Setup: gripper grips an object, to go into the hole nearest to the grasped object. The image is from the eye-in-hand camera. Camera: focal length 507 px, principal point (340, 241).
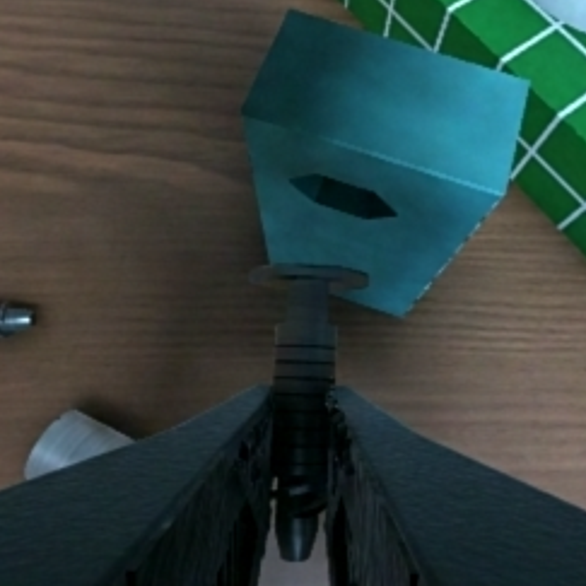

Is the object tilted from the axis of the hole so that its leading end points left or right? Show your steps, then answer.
Leading end at (309, 269)
30 mm back along its center line: (300, 447)
If it were straight, that would be at (248, 439)
The difference has a component of 52.7 px right
At about 6.15 px/mm, that's 52.7 / 6.15 = 8.6 mm
Its rear end leans asin(8.6 / 30) = 17° that way, so its leading end points left
Final answer: Left

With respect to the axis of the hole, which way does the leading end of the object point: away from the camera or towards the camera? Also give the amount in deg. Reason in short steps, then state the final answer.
If it were straight, the object would be seen about 73° from end-on
It's seen about 78° from end-on
Its rear end leans 78 - 73 = 5° away from the camera, so its leading end points towards the camera
Final answer: Towards, 5 degrees

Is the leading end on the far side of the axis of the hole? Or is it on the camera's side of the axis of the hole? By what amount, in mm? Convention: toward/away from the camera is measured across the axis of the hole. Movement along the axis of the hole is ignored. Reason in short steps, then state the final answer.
Leading end at (309, 269), hole at (342, 197)
Gap along the axis ≈ 19.8 mm
Pushed straight in, it lands at (343, 178)
Its miss has a component of 18.0 px towards the camera
Scale that way ≈ 2.25 px/mm
Offset = 18.0 / 2.25 = 8.0 mm
Final answer: Camera's side, 8.0 mm
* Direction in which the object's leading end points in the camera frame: [0.03, -0.96, 0.27]
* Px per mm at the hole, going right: 4.8
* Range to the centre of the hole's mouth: 10.7 cm
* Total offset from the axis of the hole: 8.1 mm
